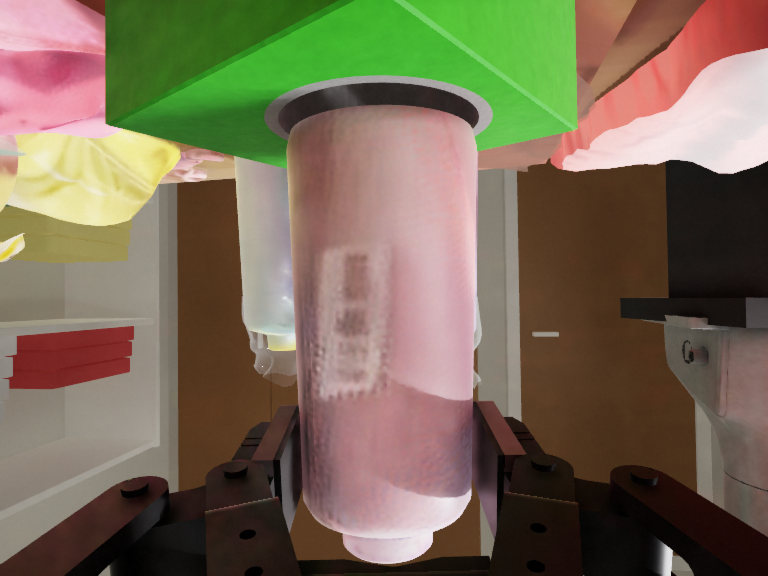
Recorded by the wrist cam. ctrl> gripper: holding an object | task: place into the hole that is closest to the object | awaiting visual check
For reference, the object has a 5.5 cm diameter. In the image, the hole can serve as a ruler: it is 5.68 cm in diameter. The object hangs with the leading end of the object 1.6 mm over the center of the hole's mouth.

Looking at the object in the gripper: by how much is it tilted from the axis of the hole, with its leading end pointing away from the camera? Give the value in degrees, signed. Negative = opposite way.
-0.4

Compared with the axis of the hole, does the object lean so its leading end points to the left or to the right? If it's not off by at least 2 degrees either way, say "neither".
neither

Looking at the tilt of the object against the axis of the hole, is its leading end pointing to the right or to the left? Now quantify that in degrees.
0.2 degrees left

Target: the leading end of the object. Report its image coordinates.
(381, 133)

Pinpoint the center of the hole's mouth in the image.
(378, 124)

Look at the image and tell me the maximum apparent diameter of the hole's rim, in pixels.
200

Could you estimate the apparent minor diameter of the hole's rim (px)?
70

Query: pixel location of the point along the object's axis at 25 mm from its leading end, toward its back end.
(382, 218)

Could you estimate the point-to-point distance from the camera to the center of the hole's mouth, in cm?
15.4 cm

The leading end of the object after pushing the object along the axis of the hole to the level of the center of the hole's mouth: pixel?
(381, 127)
